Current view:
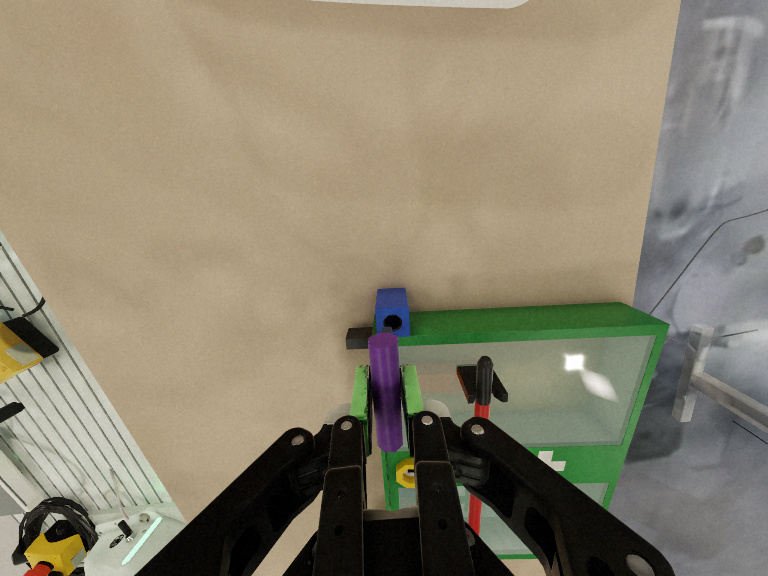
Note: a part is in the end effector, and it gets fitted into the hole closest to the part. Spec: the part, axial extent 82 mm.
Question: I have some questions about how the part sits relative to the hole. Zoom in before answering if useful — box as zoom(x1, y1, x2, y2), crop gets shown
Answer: zoom(330, 280, 430, 380)
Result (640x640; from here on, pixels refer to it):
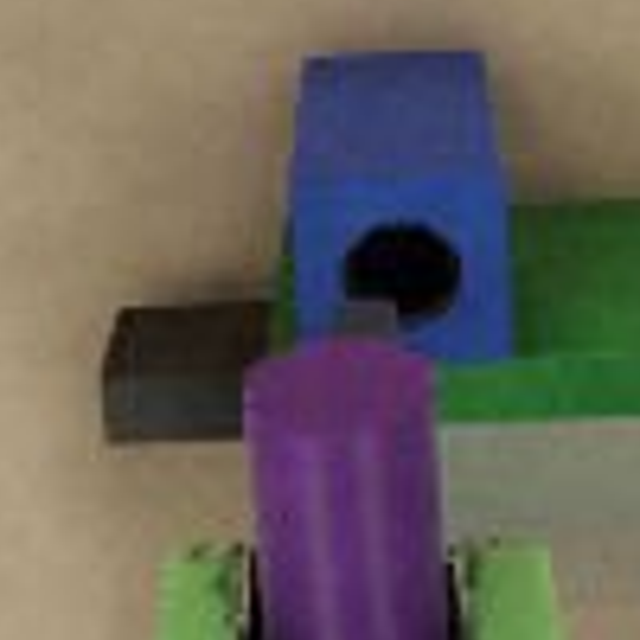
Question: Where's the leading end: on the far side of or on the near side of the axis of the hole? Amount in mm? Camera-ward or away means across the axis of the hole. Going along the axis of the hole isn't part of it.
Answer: Far side, 2.5 mm
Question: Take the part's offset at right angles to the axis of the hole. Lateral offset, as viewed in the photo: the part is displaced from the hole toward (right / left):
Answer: Left
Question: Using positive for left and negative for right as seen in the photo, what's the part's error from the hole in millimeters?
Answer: +4.8 mm
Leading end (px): (365, 320)
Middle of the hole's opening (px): (401, 275)
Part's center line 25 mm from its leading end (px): (365, 425)
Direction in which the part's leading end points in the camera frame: [0.01, -0.32, 0.95]
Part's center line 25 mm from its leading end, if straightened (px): (364, 426)
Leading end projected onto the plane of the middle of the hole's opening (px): (365, 293)
